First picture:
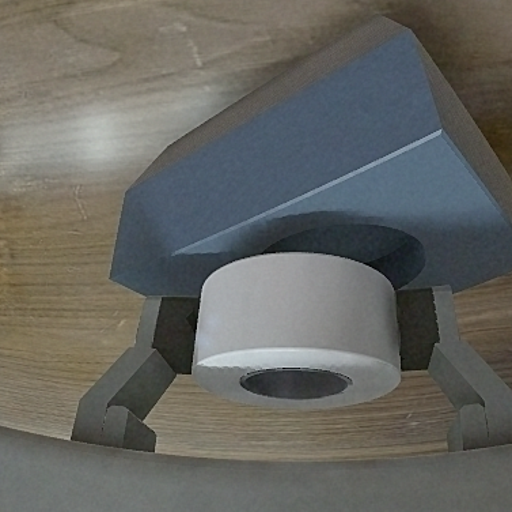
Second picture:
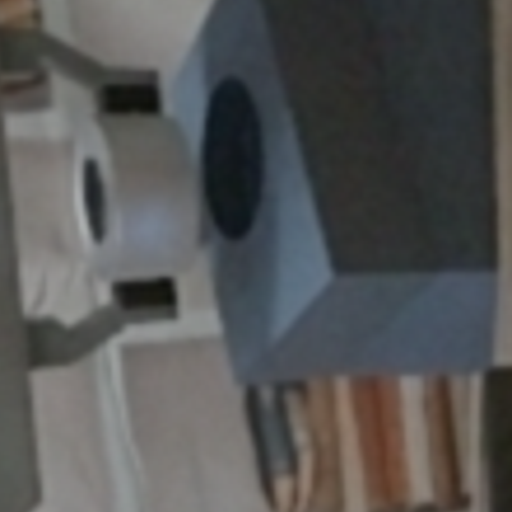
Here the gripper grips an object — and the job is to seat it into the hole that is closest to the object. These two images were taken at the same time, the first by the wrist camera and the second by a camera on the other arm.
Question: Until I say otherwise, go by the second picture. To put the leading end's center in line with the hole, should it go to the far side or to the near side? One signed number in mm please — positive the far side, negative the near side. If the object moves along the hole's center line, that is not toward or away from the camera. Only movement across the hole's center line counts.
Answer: -13

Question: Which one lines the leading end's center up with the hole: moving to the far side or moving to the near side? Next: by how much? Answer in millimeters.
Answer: 13 mm to the near side

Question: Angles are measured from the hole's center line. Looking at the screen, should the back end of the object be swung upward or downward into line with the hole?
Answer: upward

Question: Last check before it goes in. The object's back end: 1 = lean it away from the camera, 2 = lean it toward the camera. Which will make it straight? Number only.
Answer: 2

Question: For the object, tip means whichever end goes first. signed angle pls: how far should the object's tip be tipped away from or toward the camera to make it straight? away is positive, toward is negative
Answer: +2°
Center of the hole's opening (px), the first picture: [340, 270]
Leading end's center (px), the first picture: [298, 300]
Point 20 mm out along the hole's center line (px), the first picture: [345, 330]
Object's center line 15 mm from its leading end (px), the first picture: [297, 350]
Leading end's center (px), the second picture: [173, 196]
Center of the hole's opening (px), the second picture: [230, 159]
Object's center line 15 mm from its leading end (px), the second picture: [126, 197]
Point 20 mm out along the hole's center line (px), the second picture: [169, 157]
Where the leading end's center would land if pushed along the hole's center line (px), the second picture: [217, 196]
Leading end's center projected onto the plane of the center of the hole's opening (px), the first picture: [296, 254]

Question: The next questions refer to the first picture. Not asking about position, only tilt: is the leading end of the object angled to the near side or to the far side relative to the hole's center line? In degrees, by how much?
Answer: 2 deg to the far side

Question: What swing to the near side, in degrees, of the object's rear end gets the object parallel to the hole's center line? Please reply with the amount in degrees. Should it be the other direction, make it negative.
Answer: -2
